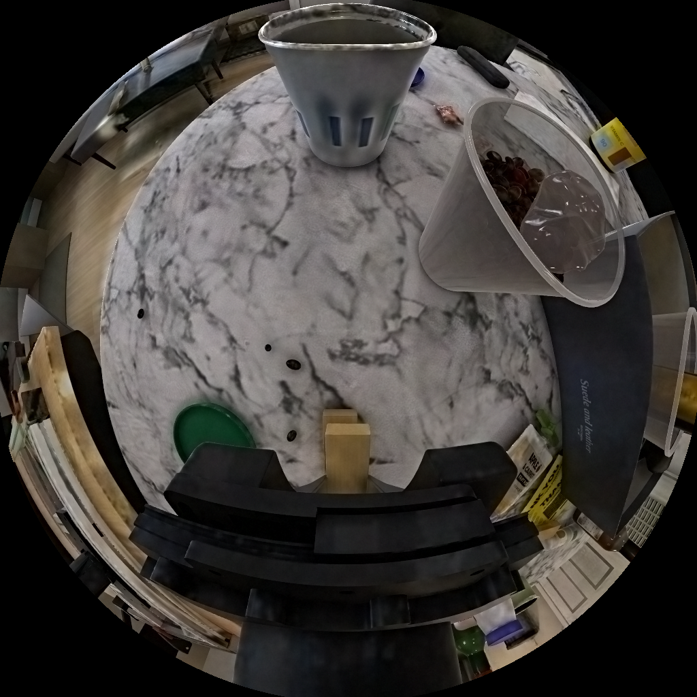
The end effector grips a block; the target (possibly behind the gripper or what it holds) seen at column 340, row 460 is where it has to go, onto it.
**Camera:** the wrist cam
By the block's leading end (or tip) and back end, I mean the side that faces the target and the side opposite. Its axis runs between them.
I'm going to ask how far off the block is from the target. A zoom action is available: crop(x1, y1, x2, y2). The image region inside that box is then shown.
crop(300, 380, 470, 550)
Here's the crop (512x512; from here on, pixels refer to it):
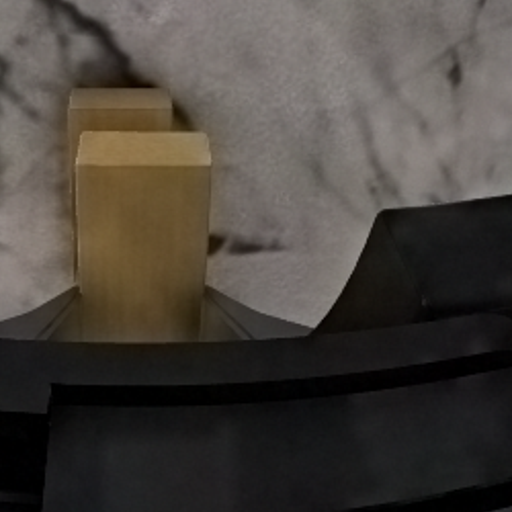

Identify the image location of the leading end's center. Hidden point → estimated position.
(142, 277)

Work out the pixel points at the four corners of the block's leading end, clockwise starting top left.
(81, 129), (206, 131), (191, 390), (89, 389)

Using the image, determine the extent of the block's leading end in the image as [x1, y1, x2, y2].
[81, 129, 206, 390]

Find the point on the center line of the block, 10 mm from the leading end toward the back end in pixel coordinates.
(142, 305)

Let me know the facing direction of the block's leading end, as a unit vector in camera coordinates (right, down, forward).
[0.00, -0.14, 0.99]

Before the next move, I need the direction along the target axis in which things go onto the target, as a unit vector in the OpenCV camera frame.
[-0.02, -0.09, 1.00]

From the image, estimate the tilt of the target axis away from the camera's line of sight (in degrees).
31 degrees

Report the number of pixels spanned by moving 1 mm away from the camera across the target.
3.3

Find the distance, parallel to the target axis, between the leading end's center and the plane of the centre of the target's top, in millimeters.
25 mm

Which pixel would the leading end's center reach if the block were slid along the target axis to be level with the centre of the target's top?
(140, 223)

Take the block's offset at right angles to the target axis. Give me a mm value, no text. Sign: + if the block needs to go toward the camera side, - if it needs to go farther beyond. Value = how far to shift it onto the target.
-6

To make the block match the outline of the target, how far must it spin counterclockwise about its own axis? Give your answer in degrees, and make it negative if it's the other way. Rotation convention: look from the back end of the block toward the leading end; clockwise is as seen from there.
1

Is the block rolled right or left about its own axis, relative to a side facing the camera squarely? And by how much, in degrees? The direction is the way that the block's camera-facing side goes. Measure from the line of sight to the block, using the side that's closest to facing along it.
Right, 1 degree

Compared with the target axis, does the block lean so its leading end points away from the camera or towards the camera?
Towards

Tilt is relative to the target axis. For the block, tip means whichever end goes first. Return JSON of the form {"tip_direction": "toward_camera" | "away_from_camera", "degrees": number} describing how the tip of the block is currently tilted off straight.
{"tip_direction": "toward_camera", "degrees": 3}

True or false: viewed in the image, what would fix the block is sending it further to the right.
False

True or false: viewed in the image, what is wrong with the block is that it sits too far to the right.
True
